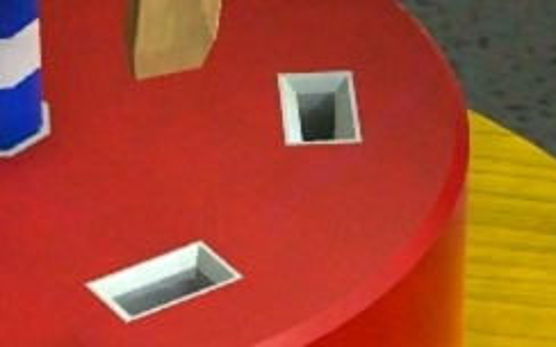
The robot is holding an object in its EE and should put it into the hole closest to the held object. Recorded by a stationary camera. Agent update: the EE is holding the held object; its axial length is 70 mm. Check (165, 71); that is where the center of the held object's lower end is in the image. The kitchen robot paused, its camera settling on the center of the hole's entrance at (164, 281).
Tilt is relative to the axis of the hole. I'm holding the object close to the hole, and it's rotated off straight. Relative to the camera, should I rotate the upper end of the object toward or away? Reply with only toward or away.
away
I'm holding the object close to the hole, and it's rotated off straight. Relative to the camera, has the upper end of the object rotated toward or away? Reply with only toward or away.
toward
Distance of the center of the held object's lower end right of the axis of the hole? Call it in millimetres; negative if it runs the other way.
0.6
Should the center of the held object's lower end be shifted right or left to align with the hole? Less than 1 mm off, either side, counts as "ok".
ok
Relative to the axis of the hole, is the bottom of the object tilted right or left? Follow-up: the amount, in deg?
left, 6°
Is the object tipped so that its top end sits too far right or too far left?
right
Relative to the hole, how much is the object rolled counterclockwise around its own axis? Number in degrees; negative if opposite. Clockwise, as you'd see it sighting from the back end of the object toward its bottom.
-7
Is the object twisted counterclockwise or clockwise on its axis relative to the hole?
clockwise
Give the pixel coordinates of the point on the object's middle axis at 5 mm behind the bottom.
(170, 29)
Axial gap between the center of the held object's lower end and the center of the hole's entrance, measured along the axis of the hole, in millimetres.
24.8 mm
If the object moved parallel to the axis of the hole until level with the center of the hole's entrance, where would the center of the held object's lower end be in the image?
(169, 278)
